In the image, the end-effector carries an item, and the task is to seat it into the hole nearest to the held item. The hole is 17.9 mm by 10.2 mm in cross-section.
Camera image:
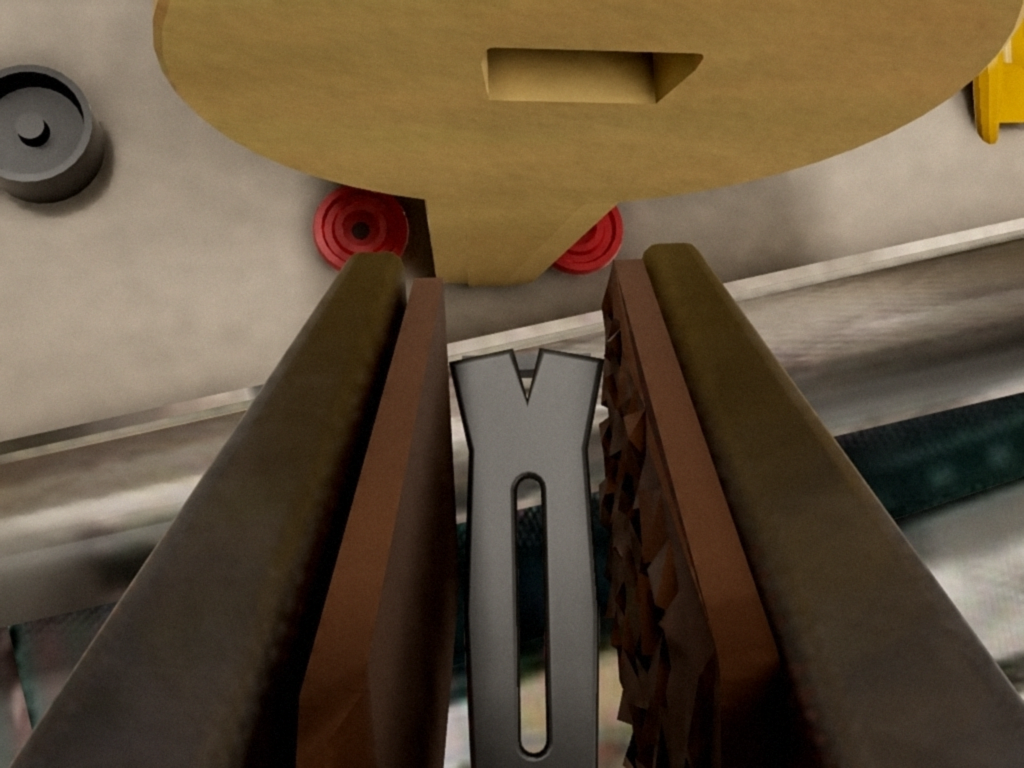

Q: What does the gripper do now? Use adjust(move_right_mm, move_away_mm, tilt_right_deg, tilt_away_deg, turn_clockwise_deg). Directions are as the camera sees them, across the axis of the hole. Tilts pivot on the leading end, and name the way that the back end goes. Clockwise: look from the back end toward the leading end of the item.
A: adjust(5.7, 2.7, 1, 3, 9)
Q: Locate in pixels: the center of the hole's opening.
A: (584, 77)
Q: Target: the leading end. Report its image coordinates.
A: (526, 353)
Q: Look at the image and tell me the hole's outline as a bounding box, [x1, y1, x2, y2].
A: [481, 47, 700, 103]
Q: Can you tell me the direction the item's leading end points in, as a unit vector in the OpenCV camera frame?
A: [-0.02, -0.97, 0.22]
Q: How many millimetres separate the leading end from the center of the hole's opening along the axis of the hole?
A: 24 mm
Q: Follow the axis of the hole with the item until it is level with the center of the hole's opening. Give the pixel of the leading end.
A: (515, 67)
